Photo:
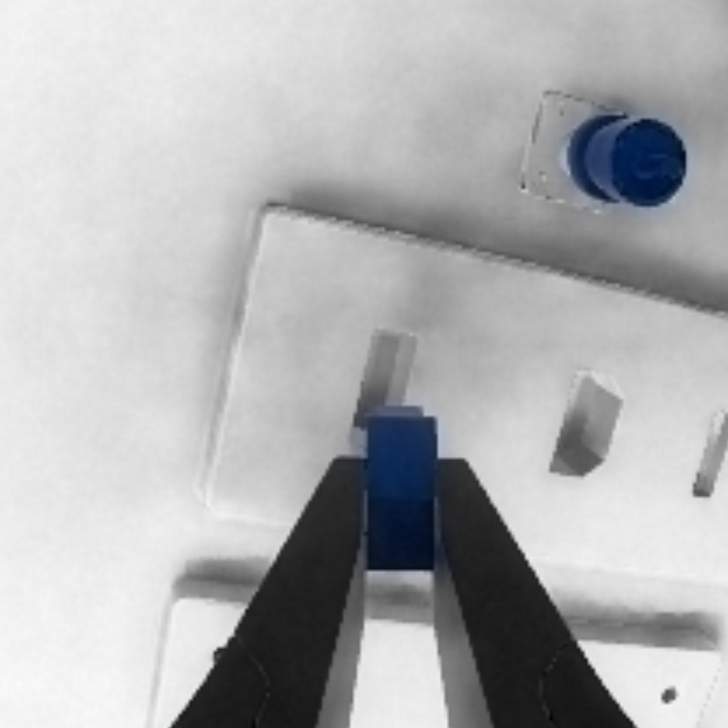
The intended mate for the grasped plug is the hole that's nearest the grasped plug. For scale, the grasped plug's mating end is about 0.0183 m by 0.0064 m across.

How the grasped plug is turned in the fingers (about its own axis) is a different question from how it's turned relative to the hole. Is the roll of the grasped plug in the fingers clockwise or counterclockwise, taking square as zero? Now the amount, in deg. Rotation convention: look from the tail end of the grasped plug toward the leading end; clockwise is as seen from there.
Clockwise, 1°

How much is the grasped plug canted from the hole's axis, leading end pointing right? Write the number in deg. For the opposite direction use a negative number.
13

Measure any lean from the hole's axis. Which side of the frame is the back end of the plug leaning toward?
Left

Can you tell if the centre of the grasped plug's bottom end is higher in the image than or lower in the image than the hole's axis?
Lower

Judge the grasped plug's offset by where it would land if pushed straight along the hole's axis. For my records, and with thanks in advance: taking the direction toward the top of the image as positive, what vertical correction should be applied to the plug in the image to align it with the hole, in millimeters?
+6 mm

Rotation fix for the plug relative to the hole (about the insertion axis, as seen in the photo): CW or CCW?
CW

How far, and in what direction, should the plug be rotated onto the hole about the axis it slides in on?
12 degrees clockwise

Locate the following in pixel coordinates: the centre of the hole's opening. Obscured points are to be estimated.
(384, 389)

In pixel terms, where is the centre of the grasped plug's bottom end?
(397, 466)

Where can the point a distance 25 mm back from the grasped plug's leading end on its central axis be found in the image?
(400, 532)

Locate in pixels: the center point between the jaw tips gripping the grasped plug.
(392, 484)

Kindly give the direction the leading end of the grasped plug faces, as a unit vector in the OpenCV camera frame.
[-0.02, -0.32, 0.95]

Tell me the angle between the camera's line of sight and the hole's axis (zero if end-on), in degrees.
20°

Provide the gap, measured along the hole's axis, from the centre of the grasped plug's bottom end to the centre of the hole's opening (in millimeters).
19 mm

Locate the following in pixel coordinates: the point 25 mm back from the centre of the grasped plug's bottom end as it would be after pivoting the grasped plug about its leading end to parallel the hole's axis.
(446, 532)

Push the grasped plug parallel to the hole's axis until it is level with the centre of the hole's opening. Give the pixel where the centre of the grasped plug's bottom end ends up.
(370, 428)

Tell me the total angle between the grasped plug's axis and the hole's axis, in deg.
13°
